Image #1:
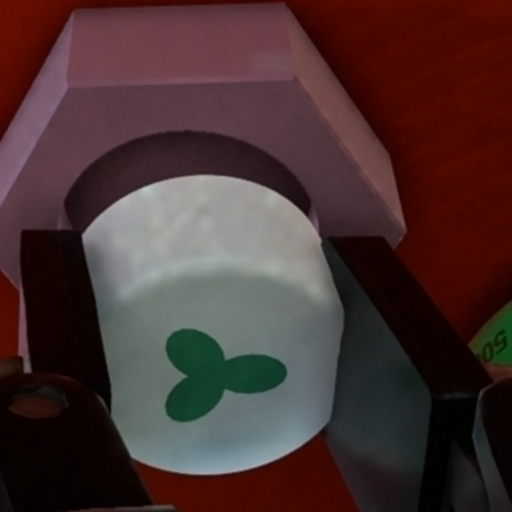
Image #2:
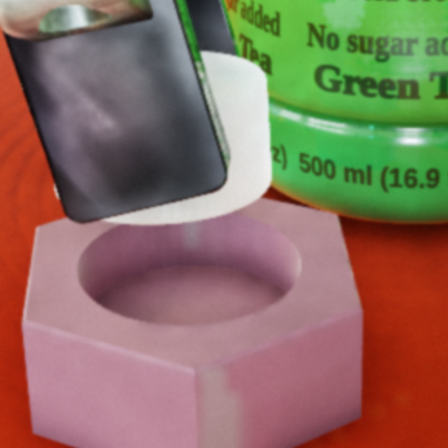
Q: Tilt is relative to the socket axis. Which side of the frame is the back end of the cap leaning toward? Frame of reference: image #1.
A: Right

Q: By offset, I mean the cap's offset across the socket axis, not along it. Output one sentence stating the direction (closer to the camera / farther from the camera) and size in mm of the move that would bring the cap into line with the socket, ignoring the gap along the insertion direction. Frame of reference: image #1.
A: Move it 3.1 mm farther from the camera.

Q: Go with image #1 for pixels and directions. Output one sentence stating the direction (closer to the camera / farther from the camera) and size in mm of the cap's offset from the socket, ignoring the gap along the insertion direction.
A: The cap is 3.1 mm closer to the camera.

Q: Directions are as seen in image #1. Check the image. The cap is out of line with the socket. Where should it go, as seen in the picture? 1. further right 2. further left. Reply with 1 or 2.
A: 2
